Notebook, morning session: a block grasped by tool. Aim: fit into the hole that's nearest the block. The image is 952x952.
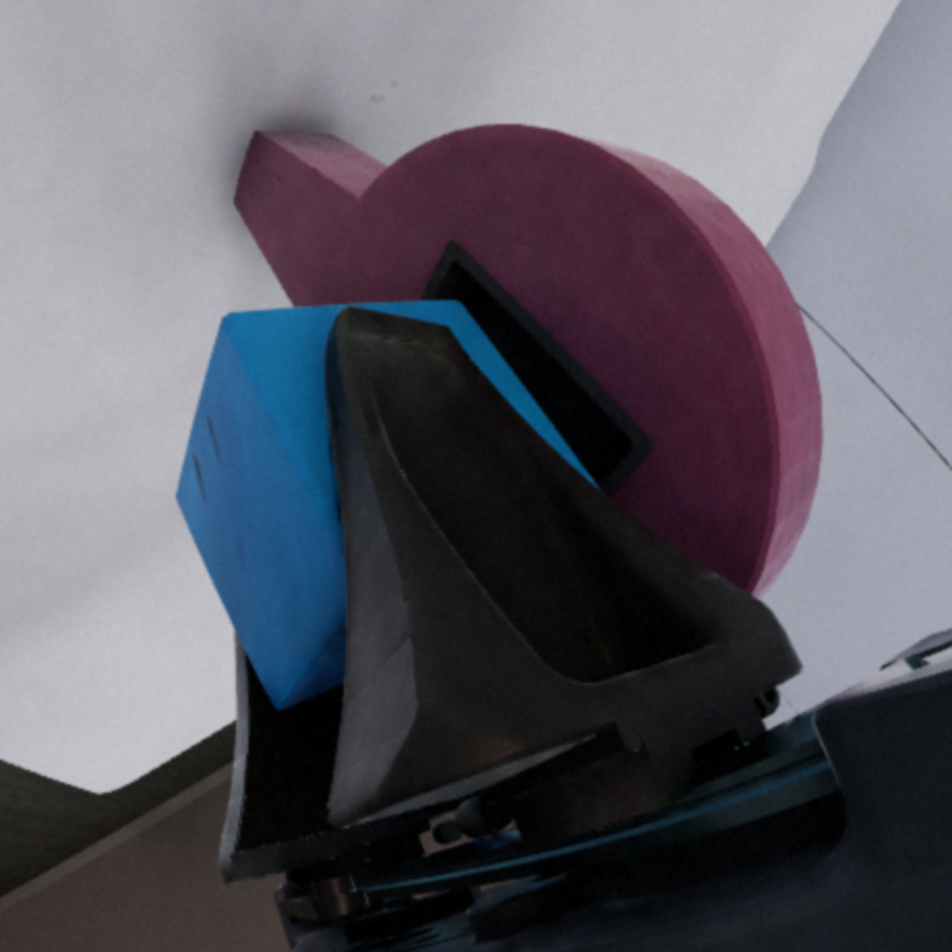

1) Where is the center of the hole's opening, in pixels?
[476, 439]

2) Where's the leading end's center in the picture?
[466, 470]

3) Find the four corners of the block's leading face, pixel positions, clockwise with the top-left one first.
[460, 296], [609, 496], [473, 625], [367, 452]

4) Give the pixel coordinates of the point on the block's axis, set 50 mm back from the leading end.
[243, 530]

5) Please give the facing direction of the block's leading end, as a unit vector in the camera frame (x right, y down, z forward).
[0.69, -0.21, 0.69]

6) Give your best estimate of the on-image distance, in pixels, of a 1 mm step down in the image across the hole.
4.9

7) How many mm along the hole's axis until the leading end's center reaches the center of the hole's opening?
3.3 mm

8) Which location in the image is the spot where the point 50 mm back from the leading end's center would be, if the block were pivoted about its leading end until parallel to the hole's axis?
[253, 550]

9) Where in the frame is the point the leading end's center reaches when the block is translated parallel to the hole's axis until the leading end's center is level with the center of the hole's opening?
[477, 466]

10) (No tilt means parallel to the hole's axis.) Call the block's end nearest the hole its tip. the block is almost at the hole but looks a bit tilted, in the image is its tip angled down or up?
its tip is angled down.

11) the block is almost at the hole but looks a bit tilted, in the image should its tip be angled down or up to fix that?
its tip should be angled up.

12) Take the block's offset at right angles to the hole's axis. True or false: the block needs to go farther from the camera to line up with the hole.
False

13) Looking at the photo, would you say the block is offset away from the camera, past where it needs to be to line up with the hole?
Yes

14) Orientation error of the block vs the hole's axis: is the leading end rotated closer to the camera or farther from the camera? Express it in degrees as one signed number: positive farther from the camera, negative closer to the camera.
-1

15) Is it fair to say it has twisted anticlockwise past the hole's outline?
No

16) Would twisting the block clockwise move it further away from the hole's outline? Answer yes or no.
Yes
